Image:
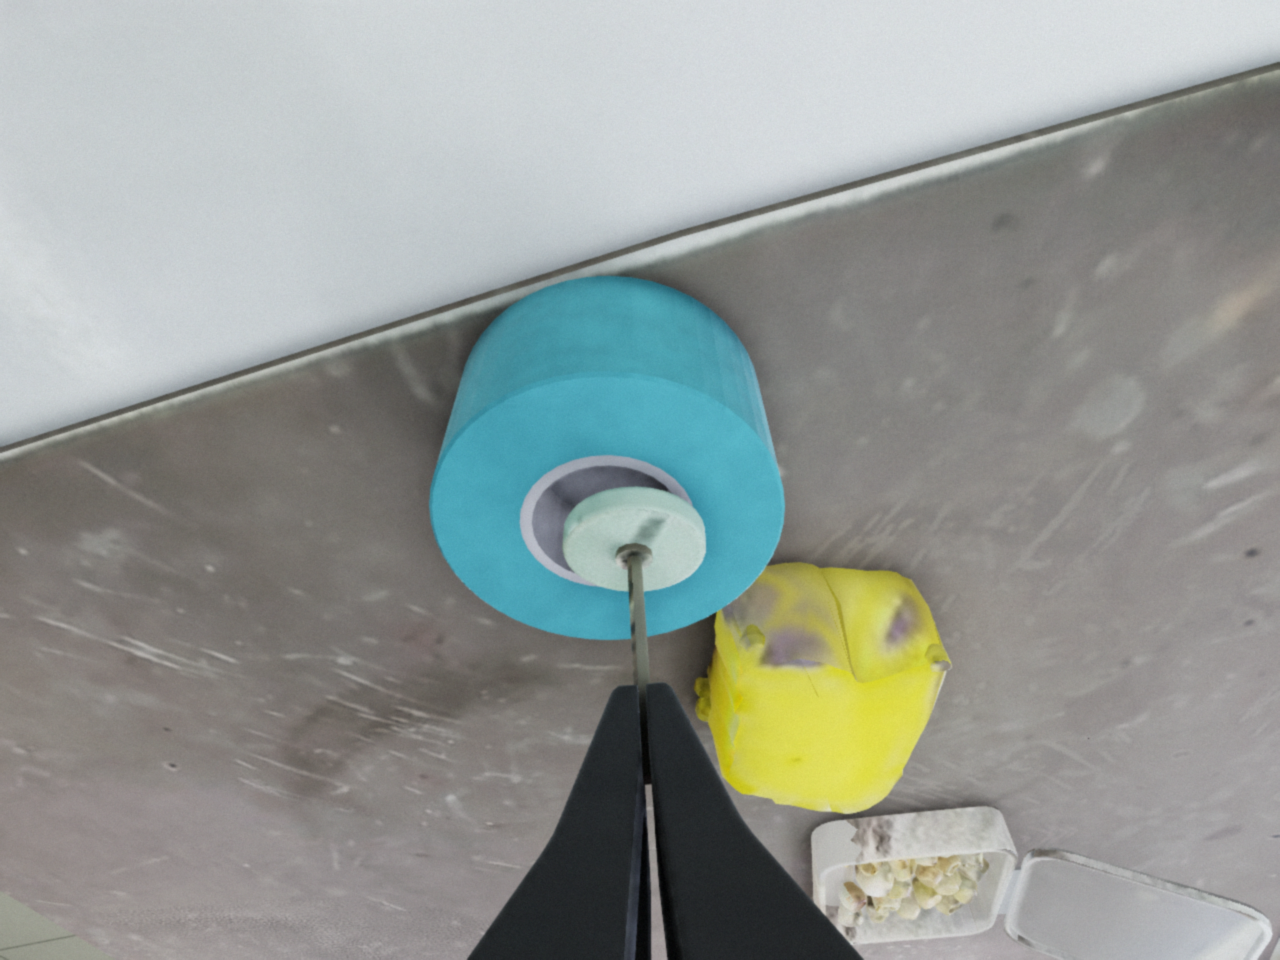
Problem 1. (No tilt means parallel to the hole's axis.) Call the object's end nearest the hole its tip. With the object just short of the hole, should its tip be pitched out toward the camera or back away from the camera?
Back away from the camera
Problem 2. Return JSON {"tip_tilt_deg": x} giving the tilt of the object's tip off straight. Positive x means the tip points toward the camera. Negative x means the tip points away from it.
{"tip_tilt_deg": 11}
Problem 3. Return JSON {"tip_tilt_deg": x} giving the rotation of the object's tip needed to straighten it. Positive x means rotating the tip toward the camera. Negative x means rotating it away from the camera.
{"tip_tilt_deg": -11}
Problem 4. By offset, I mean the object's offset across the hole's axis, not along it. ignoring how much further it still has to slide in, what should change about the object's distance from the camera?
make it farther
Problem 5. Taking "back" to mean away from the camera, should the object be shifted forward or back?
back
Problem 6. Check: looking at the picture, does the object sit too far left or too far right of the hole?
Too far right
